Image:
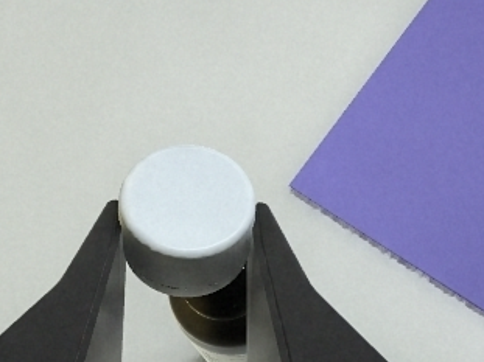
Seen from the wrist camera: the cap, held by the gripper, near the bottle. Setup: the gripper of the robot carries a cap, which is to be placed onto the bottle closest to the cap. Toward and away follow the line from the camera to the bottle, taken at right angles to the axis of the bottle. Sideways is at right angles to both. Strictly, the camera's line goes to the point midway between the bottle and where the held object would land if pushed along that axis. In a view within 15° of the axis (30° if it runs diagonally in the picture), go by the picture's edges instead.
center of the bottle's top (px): [219, 269]
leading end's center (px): [186, 241]
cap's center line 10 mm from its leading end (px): [186, 209]
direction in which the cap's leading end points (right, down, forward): [0.02, 0.54, 0.84]
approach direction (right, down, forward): [0.24, 0.36, 0.90]
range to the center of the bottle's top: 18.4 cm
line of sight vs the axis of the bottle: 21°
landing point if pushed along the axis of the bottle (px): [201, 266]
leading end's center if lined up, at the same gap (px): [205, 244]
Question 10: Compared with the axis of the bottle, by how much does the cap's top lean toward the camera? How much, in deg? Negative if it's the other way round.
-4
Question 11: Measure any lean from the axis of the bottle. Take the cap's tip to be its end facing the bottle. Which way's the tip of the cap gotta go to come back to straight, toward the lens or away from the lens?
Away
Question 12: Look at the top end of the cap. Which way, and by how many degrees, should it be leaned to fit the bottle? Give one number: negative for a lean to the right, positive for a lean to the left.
+16°
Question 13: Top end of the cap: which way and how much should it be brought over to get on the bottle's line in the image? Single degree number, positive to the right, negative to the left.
-16°
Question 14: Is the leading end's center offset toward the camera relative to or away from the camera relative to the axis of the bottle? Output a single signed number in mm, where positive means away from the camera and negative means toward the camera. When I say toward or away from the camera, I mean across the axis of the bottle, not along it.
2.2
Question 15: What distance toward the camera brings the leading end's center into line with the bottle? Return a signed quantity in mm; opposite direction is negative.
2.2
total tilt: 17°
